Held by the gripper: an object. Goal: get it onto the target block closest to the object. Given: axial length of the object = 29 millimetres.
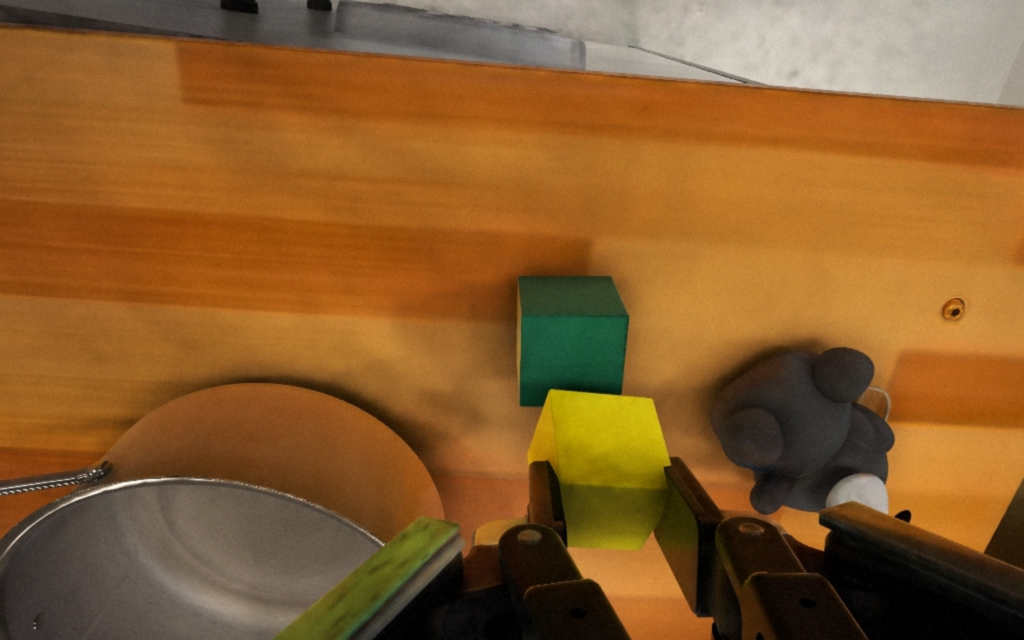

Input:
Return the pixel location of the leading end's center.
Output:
(587,426)
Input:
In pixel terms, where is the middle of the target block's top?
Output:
(572,363)
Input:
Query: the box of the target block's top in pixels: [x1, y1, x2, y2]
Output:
[518, 315, 630, 408]
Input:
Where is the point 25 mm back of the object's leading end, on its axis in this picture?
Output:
(601,504)
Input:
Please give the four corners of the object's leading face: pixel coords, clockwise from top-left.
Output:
(549,387), (653,397), (621,460), (526,453)
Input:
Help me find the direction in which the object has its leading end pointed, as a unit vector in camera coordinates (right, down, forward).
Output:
[-0.05, -0.67, 0.74]
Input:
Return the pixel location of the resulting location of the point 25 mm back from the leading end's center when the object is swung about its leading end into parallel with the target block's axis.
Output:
(600,485)
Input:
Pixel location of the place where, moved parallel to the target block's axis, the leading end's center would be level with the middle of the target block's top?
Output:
(584,414)
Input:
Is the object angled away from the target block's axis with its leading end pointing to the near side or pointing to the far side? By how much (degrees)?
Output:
Near side, 16°
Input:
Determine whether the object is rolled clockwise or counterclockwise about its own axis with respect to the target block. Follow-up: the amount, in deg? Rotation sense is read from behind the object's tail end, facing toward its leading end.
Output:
Clockwise, 10°
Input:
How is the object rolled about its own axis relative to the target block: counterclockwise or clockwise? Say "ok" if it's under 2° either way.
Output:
Clockwise
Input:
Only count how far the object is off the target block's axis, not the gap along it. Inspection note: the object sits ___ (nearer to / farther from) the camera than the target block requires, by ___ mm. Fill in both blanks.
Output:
Farther from, 17.6 mm
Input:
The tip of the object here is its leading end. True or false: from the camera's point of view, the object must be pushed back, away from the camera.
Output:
False
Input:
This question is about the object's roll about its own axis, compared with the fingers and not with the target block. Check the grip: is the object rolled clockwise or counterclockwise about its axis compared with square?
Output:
Clockwise
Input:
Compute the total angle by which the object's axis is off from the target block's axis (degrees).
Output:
16°
